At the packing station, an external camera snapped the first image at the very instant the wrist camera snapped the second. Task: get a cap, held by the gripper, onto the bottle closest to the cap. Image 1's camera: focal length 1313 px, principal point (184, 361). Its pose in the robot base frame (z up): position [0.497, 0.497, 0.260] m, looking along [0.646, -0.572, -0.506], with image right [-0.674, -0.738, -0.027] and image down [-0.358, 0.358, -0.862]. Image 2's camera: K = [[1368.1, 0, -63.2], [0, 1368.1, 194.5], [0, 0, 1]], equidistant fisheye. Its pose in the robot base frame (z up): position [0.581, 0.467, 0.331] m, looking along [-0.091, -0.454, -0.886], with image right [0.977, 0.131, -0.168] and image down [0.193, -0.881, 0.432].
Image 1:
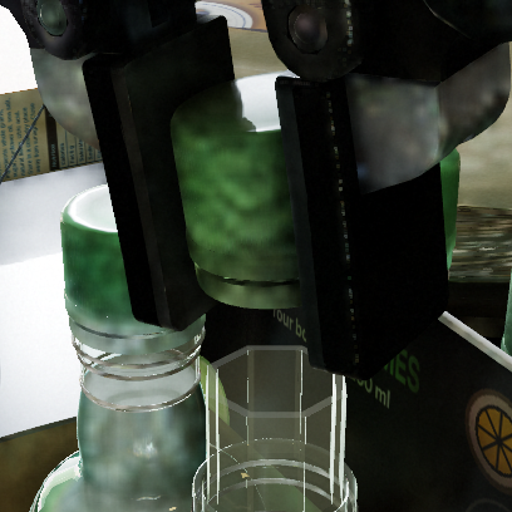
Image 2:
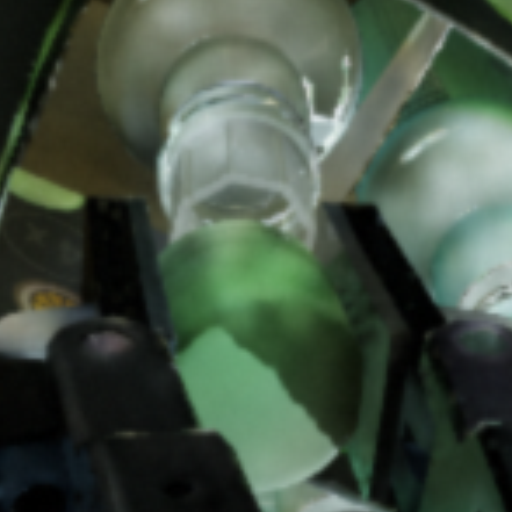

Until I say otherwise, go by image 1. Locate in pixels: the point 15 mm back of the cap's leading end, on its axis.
(276, 159)
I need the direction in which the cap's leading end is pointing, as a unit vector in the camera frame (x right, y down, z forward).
[0.16, 0.86, 0.48]
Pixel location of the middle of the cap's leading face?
(290, 265)
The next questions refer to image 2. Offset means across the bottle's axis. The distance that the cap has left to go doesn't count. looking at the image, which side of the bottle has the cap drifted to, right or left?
left
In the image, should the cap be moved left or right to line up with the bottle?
Right
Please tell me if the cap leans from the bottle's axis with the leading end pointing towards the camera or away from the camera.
Away
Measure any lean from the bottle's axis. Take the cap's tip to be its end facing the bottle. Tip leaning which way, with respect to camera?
Away from the camera.
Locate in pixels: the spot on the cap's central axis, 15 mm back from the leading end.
(250, 369)
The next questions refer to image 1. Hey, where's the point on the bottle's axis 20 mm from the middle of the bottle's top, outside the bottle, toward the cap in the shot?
(276, 250)
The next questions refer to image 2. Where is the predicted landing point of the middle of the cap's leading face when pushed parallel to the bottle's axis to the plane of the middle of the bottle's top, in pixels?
(229, 243)
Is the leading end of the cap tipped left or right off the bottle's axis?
Left
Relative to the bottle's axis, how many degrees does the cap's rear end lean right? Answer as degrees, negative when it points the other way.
7
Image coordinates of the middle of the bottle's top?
(242, 240)
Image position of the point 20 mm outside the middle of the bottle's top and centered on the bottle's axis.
(247, 315)
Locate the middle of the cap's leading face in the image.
(231, 311)
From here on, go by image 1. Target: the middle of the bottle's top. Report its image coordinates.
(275, 379)
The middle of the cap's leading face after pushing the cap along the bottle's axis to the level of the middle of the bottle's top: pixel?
(288, 382)
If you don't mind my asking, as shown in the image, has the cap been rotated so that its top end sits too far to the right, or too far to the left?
Its top end sits 8° too far to the left.
